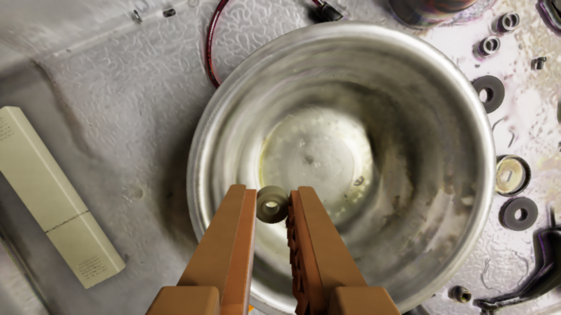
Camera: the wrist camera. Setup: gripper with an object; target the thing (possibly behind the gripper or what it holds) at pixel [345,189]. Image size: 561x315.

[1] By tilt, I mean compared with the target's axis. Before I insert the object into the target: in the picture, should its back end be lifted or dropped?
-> Lifted
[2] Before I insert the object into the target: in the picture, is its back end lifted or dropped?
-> Dropped
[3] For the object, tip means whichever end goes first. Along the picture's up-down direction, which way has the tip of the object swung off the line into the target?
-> Upward
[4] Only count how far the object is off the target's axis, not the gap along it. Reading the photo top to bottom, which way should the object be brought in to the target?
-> Toward the bottom
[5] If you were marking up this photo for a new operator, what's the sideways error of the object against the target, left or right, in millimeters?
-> Left, 33.1 mm
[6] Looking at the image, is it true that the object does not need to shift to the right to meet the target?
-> No
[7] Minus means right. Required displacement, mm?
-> -33.1 mm
